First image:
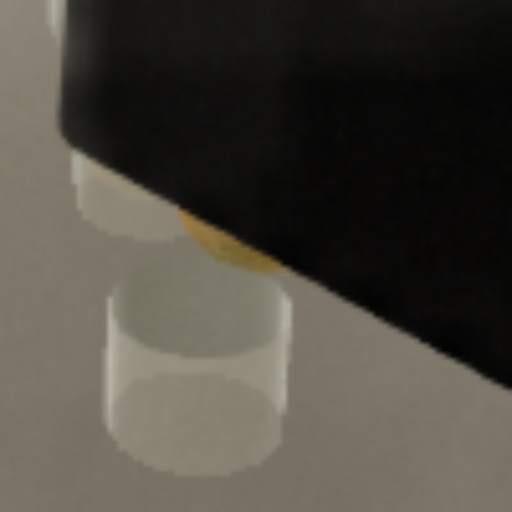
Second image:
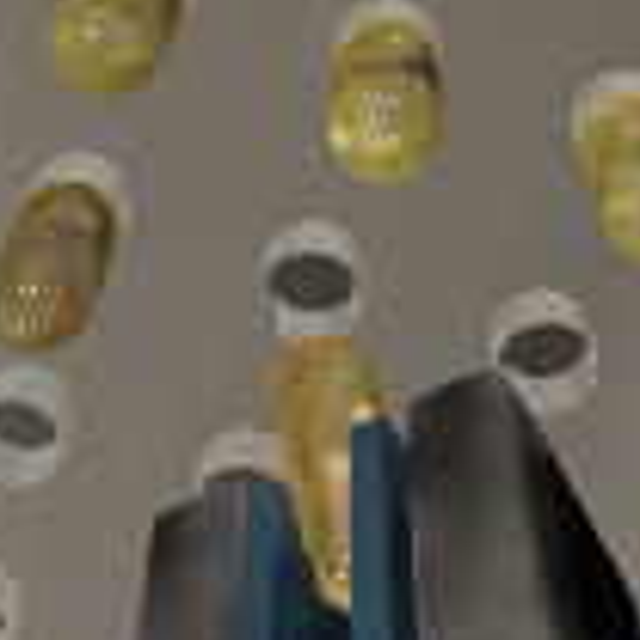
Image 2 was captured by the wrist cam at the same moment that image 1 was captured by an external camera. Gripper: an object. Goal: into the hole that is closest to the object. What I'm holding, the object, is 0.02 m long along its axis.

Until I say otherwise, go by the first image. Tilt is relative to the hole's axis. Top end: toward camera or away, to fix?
away
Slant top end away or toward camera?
away
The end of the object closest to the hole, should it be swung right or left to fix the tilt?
It should be swung right.
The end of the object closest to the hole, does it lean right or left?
It leans left.
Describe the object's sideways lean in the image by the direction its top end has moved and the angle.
Right, 19°
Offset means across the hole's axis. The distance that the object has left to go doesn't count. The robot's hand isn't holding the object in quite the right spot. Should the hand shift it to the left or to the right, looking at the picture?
It should shift it to the left.
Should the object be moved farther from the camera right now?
Yes
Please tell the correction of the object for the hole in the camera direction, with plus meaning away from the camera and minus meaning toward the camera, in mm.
+1.4 mm
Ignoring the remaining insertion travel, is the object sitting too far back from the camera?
No.
